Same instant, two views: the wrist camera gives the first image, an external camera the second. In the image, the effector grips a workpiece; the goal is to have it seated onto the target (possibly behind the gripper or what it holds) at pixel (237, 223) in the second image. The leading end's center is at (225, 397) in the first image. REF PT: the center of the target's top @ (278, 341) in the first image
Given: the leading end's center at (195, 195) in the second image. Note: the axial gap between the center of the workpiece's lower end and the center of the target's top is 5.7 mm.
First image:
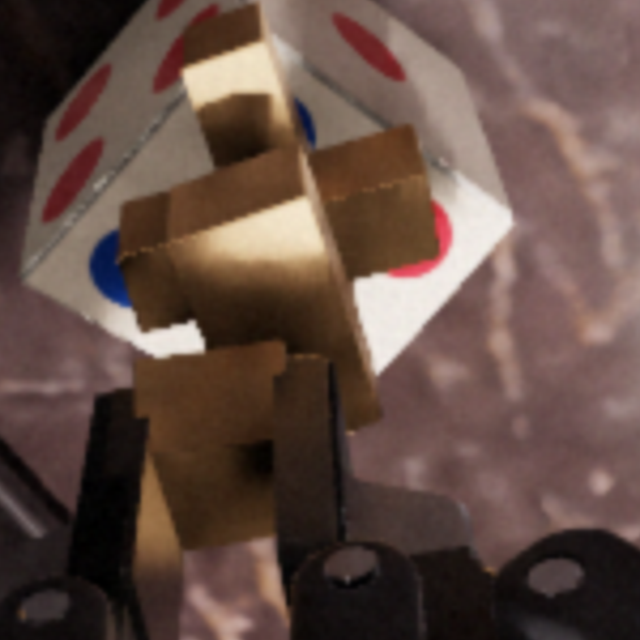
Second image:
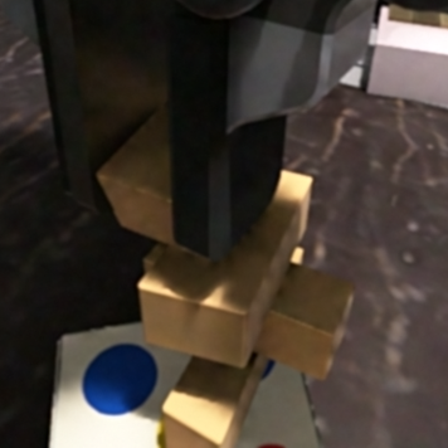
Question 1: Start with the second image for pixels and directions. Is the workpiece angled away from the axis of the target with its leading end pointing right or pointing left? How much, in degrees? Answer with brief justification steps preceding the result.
Leading end at (195, 195)
10 mm back along its center line: (184, 159)
If it were straight, that would be at (195, 150)
The difference has a component of 9.7 px left
At about 6.11 px/mm, that's 9.7 / 6.11 = 1.6 mm
Its tail end leans asin(1.6 / 10) = 9° that way, so its leading end points right
Final answer: 9° right
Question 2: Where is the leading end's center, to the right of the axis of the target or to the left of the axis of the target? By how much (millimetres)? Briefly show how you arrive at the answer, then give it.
Leading end at (195, 195), target at (237, 223)
Gap along the axis ≈ 5.7 mm
Pushed straight on, it lands at (196, 218)
Its miss has a component of 41.6 px left
Scale that way ≈ 5.49 px/mm
Offset = 41.6 / 5.49 = 7.6 mm
Final answer: 7.6 mm left
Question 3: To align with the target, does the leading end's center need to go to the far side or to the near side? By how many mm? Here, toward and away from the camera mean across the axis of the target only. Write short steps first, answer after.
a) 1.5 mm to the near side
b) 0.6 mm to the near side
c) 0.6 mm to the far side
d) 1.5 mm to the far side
The second image: leading end at (195, 195), target at (237, 223)
The first image: leading end at (225, 397), target at (278, 341)
Let g be the gap along the axis, d the offset away from the second image's camera, and s the offset to the right in the second image
s ≈ -7.6 mm
In the second image it looks 4.8 mm out along the axis: 0.7 g + 0.71 d + 0.04 s = 4.8
In the first image it looks 6.2 mm out along the axis: 0.56 g - 0.64 d - 0.52 s = 6.2
Solving: g = 5.8 mm, d = 1.5 mm
Final answer: a
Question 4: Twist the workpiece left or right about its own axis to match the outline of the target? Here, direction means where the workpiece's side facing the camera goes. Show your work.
Across its leading end, its midline runs from (163, 243) to (223, 154)
Matched to the target, that would run from (167, 244) to (220, 153)
So it's rolled about 4° left
Final answer: Right
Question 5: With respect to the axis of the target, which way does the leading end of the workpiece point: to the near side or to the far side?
Far side
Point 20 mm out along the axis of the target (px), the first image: (286, 440)
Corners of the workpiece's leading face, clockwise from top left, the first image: (132, 358), (280, 330), (313, 433), (175, 458)
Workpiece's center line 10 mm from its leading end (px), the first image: (229, 463)
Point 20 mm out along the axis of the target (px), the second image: (241, 134)
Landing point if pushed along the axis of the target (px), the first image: (225, 370)
